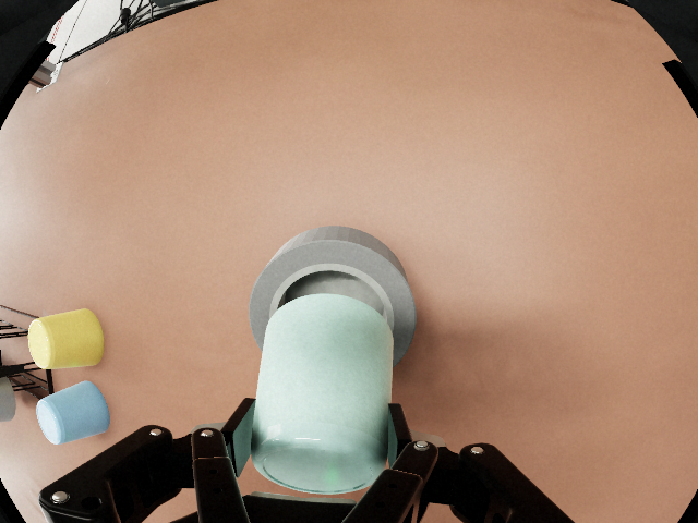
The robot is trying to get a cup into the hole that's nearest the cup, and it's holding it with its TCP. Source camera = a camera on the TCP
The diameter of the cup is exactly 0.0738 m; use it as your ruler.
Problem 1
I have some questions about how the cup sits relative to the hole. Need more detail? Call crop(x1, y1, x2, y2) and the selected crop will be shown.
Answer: crop(110, 153, 480, 523)
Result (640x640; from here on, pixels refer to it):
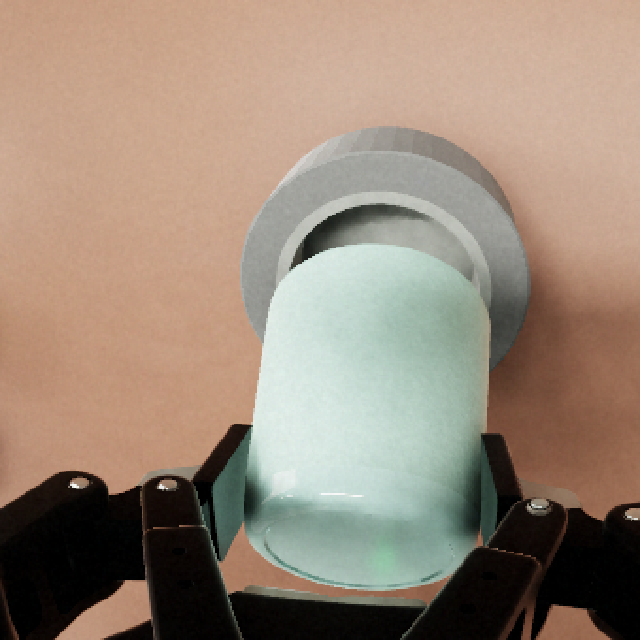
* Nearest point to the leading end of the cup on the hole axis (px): (374, 341)
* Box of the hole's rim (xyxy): [288, 203, 478, 373]
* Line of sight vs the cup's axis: 45°
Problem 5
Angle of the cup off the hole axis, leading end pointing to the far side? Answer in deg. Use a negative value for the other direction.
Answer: -13
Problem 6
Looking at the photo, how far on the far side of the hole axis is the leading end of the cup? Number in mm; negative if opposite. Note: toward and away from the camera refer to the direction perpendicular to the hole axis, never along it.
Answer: -4.1
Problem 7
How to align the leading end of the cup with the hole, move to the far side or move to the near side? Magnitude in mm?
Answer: 4.1 mm to the far side
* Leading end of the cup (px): (378, 332)
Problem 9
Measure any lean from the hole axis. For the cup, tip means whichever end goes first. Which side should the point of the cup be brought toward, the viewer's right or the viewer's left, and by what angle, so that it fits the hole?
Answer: The viewer's right, 3°
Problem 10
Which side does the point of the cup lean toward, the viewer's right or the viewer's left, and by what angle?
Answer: The viewer's left, 3°
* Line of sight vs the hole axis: 28°
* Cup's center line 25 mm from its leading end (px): (373, 389)
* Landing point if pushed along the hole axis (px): (386, 285)
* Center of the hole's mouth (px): (382, 294)
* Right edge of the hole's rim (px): (476, 309)
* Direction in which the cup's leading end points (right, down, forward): [0.02, -0.51, 0.86]
